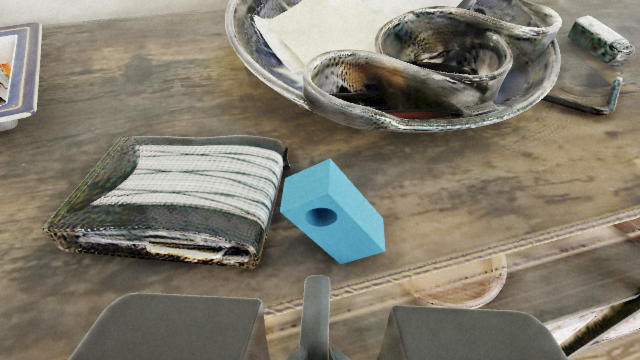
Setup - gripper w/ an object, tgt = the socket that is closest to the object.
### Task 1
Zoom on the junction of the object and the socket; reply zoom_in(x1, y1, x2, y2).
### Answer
zoom_in(200, 140, 420, 360)
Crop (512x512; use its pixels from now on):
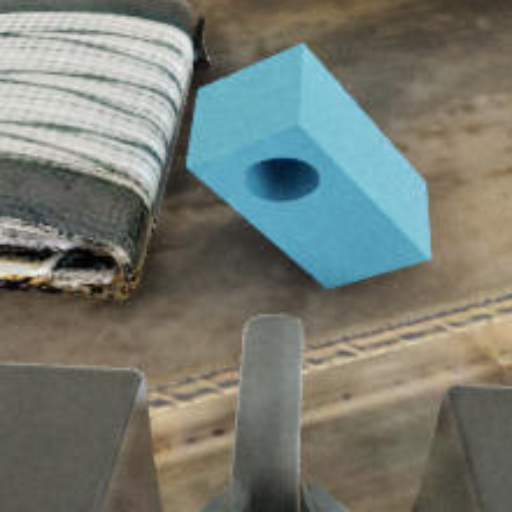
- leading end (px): (274, 320)
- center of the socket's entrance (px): (281, 180)
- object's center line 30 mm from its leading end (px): (264, 490)
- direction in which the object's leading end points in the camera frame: [0.05, -0.83, 0.55]
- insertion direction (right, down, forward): [0.05, -0.74, 0.68]
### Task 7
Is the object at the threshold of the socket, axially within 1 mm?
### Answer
no
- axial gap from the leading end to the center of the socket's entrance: 28 mm
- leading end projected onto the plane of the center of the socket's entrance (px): (282, 199)
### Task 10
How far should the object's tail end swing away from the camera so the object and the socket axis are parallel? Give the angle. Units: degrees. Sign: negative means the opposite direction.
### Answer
-9
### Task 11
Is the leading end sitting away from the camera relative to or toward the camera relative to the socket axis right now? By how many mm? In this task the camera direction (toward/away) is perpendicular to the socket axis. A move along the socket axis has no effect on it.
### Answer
away, 7 mm
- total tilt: 9°
